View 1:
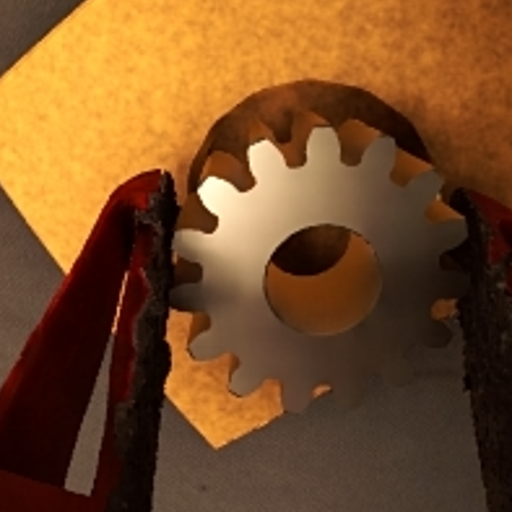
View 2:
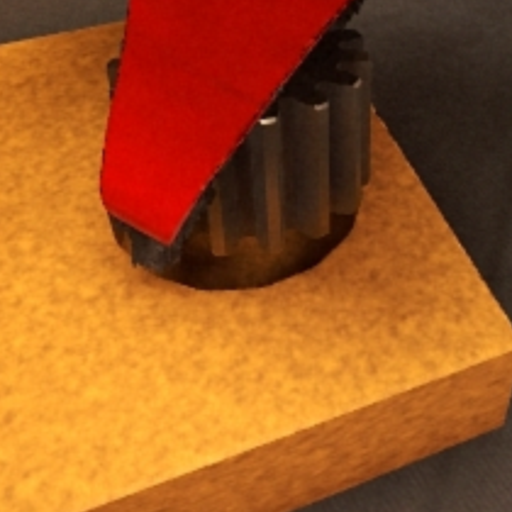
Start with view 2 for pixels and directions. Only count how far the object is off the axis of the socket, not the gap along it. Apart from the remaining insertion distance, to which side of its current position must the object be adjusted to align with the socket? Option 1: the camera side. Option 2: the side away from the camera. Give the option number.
2
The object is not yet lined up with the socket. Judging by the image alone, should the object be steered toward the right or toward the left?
Toward the left
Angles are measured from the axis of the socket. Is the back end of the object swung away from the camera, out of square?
Yes
